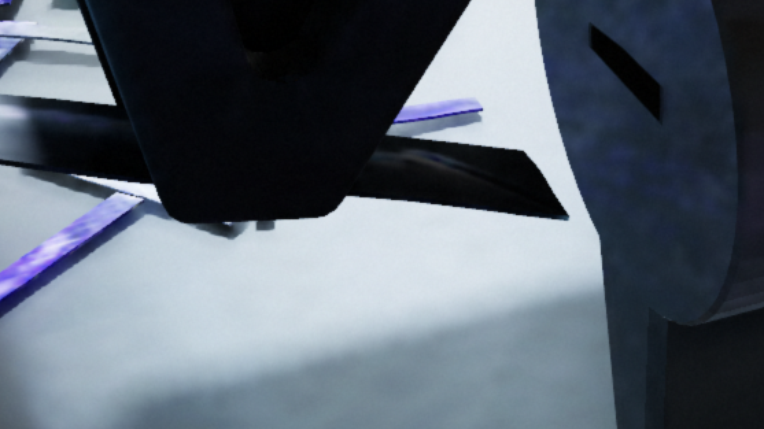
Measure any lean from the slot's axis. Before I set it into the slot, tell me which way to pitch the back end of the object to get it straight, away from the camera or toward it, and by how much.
Away from the camera by 9.5°
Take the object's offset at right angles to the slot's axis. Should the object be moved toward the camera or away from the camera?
toward the camera
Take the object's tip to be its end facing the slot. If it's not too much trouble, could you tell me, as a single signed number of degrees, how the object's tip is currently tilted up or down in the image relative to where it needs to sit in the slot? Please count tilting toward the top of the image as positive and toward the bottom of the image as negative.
-17.2°
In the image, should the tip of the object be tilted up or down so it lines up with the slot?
up
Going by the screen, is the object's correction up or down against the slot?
The correction is up on the screen.
